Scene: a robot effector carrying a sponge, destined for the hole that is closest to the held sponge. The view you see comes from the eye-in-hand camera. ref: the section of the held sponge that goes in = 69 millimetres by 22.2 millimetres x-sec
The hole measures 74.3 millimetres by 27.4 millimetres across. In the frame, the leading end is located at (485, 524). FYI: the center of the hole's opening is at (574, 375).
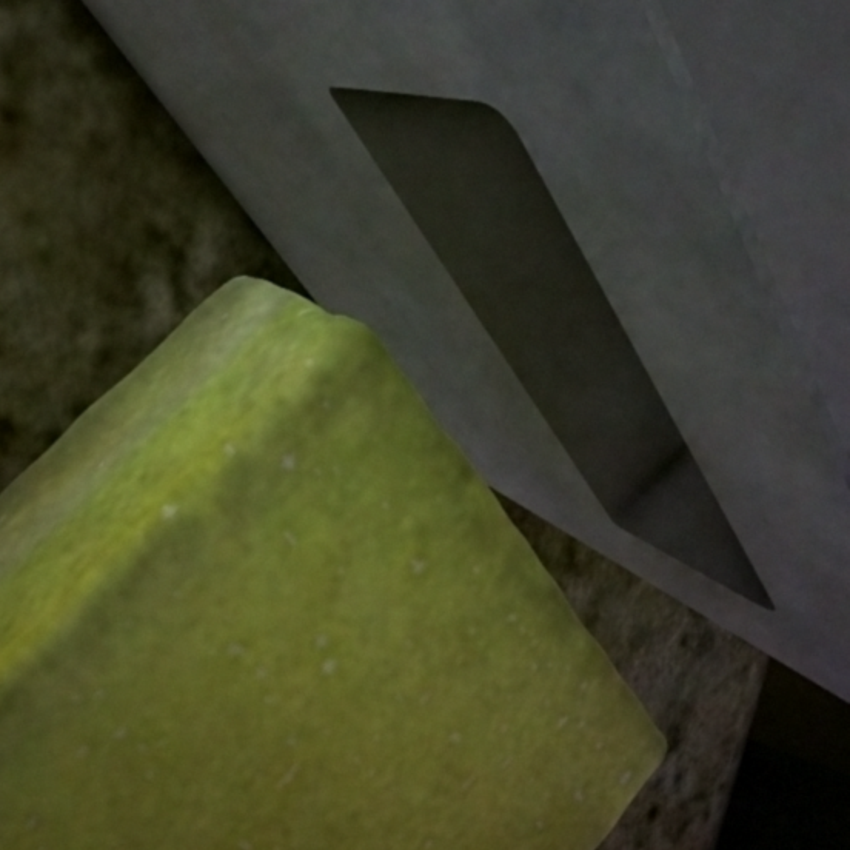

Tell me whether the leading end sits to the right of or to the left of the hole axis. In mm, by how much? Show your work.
Leading end at (485, 524), hole at (574, 375)
Gap along the axis ≈ 18.6 mm
Pushed straight in, it lands at (605, 391)
Its miss has a component of 34.3 px to the right
Scale that way ≈ 9.75 px/mm
Offset = 34.3 / 9.75 = 3.5 mm
Final answer: right, 3.5 mm

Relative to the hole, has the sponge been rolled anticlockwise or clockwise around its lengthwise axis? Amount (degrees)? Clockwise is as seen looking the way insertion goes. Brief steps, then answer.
Across its leading end, its midline runs from (423, 484) to (559, 571)
Matched to the hole, that would run from (422, 484) to (560, 572)
So it's rolled about 0°
Final answer: 0 deg

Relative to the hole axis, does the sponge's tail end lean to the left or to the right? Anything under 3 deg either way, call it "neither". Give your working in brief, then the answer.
Leading end at (485, 524)
30 mm back along its center line: (272, 759)
If it were straight, that would be at (272, 758)
The difference has a component of 0.4 px to the right
At about 10.94 px/mm, that's 0.4 / 10.94 = 0.0 mm
Its tail end leans asin(0.0 / 30) = 0° that way
Final answer: neither

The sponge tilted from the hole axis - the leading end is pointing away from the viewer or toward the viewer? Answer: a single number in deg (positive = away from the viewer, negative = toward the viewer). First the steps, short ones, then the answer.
Leading end at (485, 524)
30 mm back along its center line: (272, 759)
If it were straight, that would be at (272, 758)
The difference has a component of 0.4 px toward the viewer
At about 1.4 px/mm, that's 0.4 / 1.4 = 0.3 mm
Its tail end leans asin(0.3 / 30) = 1° that way, so its leading end points away from the viewer
Final answer: +1

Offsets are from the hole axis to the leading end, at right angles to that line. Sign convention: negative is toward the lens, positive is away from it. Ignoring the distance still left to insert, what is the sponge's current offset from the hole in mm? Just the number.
-2.7

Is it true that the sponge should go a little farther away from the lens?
Yes
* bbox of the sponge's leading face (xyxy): [241, 257, 687, 745]
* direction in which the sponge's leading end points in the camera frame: [0.69, -0.70, 0.20]
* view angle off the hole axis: 71 deg
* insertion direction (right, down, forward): [0.69, -0.70, 0.19]
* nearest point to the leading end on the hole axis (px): (456, 503)
